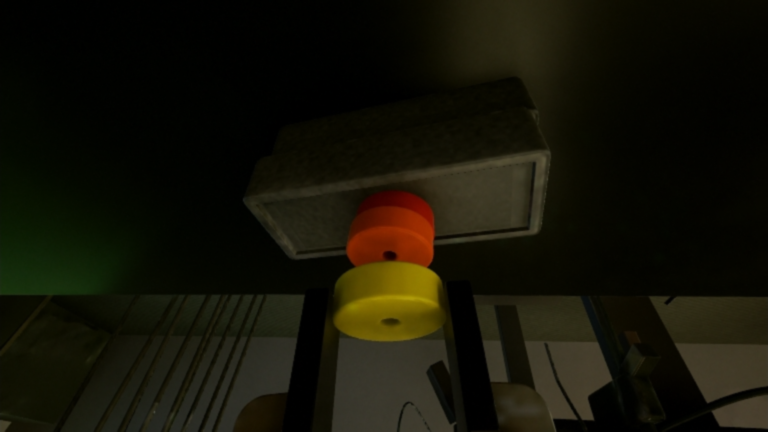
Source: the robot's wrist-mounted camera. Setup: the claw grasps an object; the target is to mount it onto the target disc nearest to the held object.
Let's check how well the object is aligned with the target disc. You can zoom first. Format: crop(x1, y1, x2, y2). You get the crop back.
crop(250, 150, 490, 390)
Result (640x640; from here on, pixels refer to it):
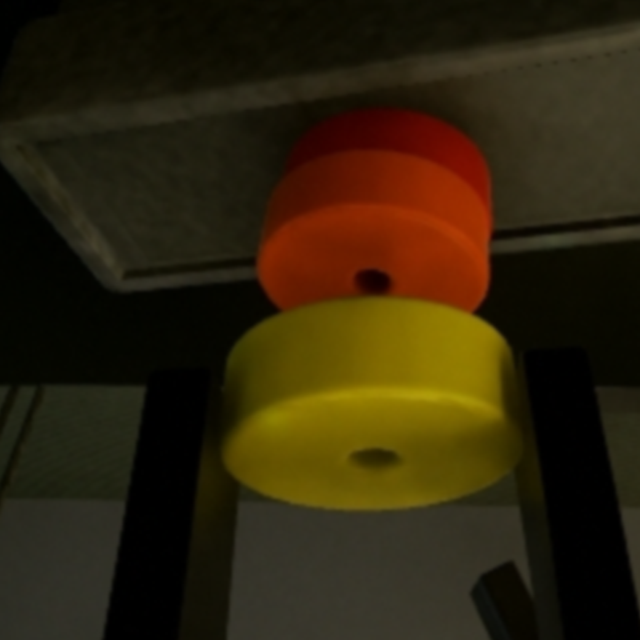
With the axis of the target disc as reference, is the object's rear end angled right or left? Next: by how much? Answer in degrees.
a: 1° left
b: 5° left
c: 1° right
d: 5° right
d
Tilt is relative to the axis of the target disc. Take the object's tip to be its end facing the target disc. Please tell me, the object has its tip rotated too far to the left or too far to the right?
Too far to the left.
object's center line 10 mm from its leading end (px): (372, 448)
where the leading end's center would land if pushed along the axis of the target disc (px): (377, 236)
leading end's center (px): (369, 366)
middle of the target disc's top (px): (372, 284)
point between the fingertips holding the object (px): (371, 396)
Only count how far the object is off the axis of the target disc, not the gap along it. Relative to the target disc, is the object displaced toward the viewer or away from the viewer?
Toward the viewer
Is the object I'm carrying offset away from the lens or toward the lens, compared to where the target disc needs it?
It's offset toward the lens.
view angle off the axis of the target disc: 55°
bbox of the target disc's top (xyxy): [256, 209, 489, 345]
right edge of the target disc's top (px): (489, 291)
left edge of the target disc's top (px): (255, 276)
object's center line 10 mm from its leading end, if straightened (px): (364, 446)
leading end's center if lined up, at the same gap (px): (364, 410)
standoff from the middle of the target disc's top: 19.8 mm
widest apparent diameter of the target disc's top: 233 px
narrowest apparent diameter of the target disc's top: 135 px
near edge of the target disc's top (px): (376, 208)
